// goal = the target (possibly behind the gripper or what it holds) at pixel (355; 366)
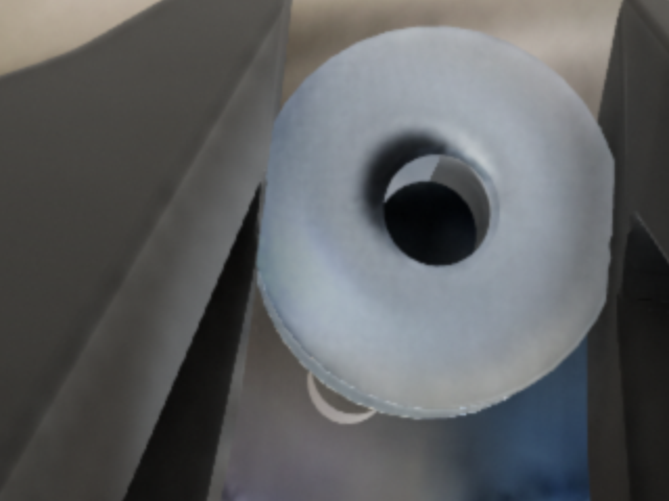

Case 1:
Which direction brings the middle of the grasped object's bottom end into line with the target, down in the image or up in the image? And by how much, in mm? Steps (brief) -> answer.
Bottom at [426, 232], target at [355, 366]
Gap along the axis ≈ 8.9 mm
Pushed straight on, it lands at [415, 252]
Its miss has a component of 114.7 px up in the image
Scale that way ≈ 16.43 px/mm
Offset = 114.7 / 16.43 = 7.0 mm
So: 7.0 mm down
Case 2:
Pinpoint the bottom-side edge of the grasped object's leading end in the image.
[426, 419]
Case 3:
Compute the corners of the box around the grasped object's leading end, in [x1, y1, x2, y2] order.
[252, 61, 596, 418]
